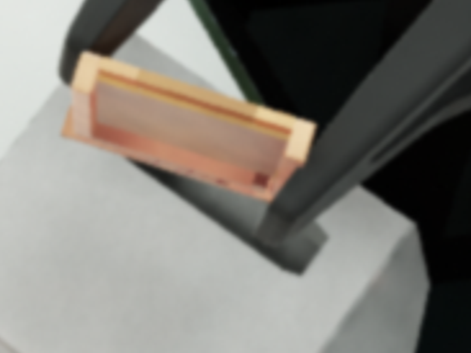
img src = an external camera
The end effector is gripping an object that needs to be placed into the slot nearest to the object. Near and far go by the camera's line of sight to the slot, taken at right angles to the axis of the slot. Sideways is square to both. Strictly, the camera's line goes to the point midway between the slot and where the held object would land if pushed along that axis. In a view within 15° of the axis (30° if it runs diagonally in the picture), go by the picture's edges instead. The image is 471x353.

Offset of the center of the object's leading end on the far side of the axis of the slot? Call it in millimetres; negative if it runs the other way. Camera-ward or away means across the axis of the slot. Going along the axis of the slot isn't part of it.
-1.1
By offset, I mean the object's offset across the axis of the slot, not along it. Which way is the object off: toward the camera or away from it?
Toward the camera, 1.1 mm.
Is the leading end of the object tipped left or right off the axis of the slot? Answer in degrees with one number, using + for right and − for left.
-6
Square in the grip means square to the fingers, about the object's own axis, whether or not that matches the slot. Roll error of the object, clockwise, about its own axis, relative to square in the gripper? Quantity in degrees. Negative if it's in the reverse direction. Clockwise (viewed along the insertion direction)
-21
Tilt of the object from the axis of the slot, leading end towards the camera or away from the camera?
away
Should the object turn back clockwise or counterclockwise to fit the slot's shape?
clockwise
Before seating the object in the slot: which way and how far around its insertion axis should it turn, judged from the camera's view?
clockwise 20°
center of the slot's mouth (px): (210, 182)
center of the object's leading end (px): (183, 159)
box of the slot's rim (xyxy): [97, 93, 326, 276]
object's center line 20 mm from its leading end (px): (188, 130)
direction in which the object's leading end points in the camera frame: [0.00, 0.31, 0.95]
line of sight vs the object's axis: 10 deg
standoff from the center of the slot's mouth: 16.4 mm
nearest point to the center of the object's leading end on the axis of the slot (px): (193, 145)
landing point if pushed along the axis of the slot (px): (201, 195)
